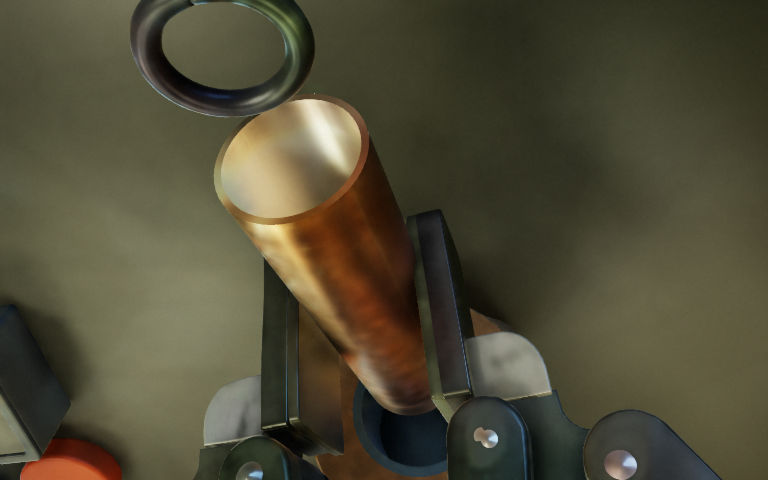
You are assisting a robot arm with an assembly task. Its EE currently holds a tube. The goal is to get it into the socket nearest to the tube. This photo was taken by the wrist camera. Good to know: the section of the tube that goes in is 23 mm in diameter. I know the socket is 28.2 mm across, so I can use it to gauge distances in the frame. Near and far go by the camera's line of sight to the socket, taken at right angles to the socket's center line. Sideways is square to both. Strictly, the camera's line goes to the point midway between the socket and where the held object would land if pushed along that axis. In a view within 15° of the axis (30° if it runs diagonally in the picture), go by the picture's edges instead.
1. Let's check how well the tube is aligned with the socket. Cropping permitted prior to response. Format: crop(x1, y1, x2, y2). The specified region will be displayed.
crop(220, 110, 590, 480)
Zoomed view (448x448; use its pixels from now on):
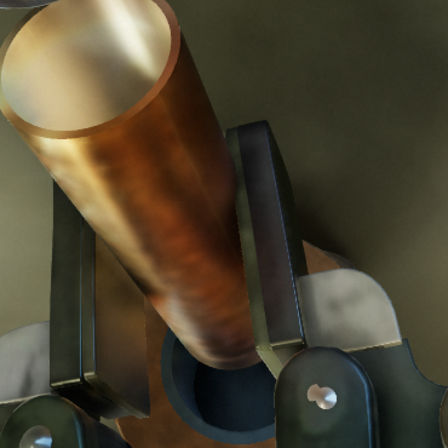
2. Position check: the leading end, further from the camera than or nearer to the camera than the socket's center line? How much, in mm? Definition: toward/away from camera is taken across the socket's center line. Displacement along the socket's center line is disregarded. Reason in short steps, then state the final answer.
Leading end at (232, 312), socket at (240, 357)
Gap along the axis ≈ 4.7 mm
Pushed straight in, it lands at (236, 319)
Its miss has a component of 34.9 px further from the camera
Scale that way ≈ 4.84 px/mm
Offset = 34.9 / 4.84 = 7.2 mm
So: further, 7.2 mm
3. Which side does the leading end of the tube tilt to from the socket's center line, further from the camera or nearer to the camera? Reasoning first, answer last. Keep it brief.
If it were straight, the tube would be seen about 20° from end-on
It's seen about 24° from end-on
Its rear end leans 24 - 20 = 4° further from the camera, so its leading end points nearer to the camera
So: nearer
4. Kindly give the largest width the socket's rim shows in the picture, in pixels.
143 px
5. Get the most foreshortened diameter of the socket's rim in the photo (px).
139 px
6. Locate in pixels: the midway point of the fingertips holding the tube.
(175, 166)
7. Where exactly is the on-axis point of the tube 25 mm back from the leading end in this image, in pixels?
(202, 260)
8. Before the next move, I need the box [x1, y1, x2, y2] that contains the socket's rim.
[171, 289, 312, 431]
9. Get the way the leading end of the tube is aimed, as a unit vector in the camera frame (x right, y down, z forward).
[0.24, 0.51, 0.82]
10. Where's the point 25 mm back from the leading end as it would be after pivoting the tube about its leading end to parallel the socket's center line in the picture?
(208, 269)
